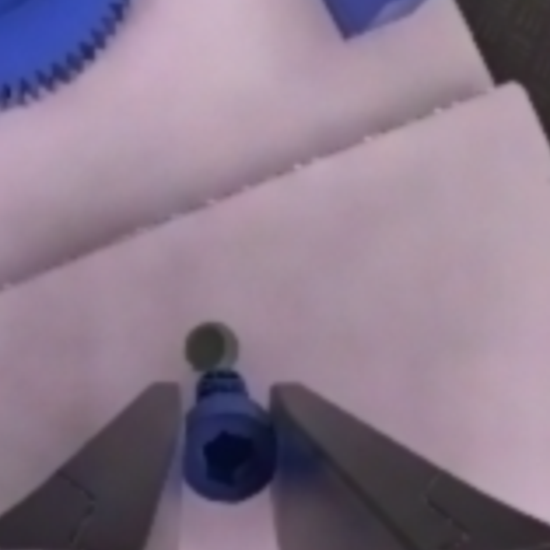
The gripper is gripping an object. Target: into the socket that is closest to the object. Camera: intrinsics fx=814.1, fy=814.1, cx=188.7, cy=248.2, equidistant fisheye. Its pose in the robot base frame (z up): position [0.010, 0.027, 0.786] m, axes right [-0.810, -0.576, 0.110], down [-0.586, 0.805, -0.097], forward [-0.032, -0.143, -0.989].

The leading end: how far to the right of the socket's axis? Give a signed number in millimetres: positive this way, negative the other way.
1.0
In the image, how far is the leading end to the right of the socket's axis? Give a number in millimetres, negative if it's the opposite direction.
1.0
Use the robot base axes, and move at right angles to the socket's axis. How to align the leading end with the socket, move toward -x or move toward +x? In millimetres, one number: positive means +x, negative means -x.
4.7
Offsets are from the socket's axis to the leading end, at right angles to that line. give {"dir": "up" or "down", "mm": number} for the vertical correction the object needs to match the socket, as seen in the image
{"dir": "up", "mm": 6.8}
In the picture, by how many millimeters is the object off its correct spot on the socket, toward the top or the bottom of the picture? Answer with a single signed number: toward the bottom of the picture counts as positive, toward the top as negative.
+6.8 mm
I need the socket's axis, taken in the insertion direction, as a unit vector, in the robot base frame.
[0.00, 0.00, -1.00]
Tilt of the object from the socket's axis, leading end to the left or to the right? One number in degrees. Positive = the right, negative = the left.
7
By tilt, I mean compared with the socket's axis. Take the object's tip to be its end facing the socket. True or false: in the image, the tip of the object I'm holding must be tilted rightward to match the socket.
False
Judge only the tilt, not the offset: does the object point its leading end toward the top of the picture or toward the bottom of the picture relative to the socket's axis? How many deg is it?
up, 14°
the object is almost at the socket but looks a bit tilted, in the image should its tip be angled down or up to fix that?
its tip should be angled down.
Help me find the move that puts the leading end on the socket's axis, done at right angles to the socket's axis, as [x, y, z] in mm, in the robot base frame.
[4.7, -5.0, 0.0]
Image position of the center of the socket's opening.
[211, 348]
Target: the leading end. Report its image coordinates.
[221, 391]
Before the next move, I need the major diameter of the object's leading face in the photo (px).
53 px
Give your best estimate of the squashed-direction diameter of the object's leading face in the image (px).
49 px
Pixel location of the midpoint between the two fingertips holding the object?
[214, 419]
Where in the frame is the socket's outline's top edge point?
[211, 321]
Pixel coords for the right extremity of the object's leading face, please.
[247, 392]
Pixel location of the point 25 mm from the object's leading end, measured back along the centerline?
[225, 452]
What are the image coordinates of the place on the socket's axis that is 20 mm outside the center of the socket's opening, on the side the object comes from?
[230, 352]
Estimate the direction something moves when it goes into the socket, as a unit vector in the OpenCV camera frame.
[-0.11, 0.10, 0.99]
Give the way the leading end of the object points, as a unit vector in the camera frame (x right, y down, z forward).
[0.01, -0.15, 0.99]
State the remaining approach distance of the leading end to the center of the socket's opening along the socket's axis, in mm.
Unclear when looking along the axis: roughly 1 to 16 mm. A look from the side would help.
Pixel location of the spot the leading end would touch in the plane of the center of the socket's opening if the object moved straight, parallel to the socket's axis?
[217, 389]
